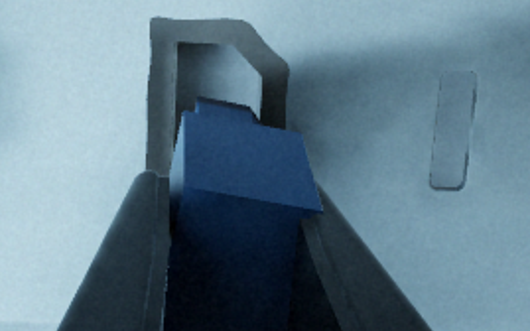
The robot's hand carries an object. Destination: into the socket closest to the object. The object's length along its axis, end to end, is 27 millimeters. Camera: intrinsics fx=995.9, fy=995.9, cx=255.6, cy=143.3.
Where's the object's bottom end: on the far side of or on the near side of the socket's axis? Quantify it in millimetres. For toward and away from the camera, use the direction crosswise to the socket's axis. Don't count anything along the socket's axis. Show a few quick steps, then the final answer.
Leading end at (216,171), socket at (215,124)
Gap along the axis ≈ 4.0 mm
Pushed straight in, it lands at (216,160)
Its miss has a component of 35.6 px to the far side
Scale that way ≈ 8.48 px/mm
Offset = 35.6 / 8.48 = 4.2 mm
So: Far side, 4.2 mm
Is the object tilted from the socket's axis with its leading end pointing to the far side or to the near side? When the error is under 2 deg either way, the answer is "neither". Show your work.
If it were straight, the object would be seen about 18° from end-on
It's seen about 26° from end-on
Its back end leans 26 - 18 = 8° to the far side, so its leading end points to the near side
So: Near side
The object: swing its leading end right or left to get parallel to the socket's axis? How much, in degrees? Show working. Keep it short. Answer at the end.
Leading end at (216,171)
20 mm back along its center line: (223,265)
If it were straight, that would be at (214,240)
The difference has a component of 9.1 px right
At about 11.0 px/mm, that's 9.1 / 11.0 = 0.8 mm
Its back end leans asin(0.8 / 20) = 2° that way, so its leading end points left
So: Right, 2 deg
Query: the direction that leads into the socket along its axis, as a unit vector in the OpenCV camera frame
[-0.03, -0.29, 0.96]
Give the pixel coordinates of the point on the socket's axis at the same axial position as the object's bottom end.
(215,134)
